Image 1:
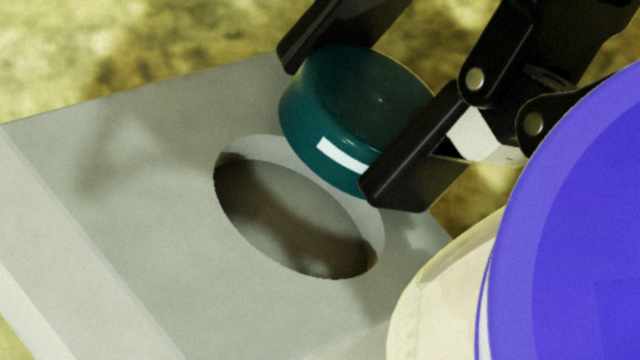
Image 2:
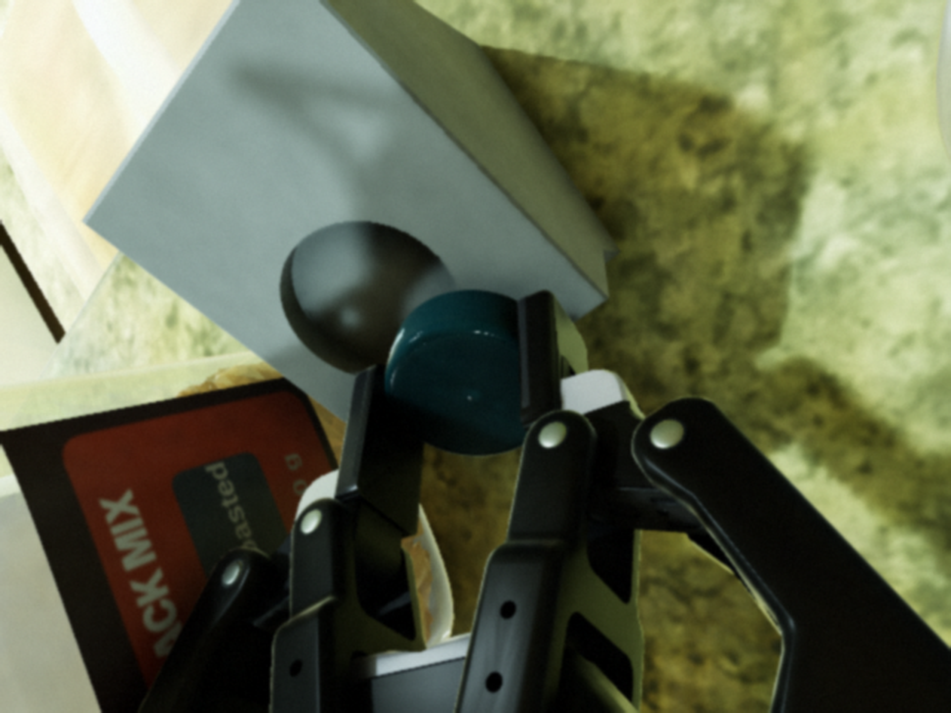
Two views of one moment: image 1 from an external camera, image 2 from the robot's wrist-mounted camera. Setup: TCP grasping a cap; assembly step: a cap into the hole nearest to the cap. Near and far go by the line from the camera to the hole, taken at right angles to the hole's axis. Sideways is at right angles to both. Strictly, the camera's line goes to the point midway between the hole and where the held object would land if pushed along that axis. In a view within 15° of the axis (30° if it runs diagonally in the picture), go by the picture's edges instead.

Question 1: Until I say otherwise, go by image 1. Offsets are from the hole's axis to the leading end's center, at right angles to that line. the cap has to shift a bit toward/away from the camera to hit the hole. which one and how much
toward, 28.5 mm
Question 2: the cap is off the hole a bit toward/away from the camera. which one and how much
away, 28.5 mm
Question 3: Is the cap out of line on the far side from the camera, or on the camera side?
On the far side from the camera, 28.5 mm.
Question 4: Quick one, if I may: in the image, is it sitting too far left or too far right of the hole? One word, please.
right
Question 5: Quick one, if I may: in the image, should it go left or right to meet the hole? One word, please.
left
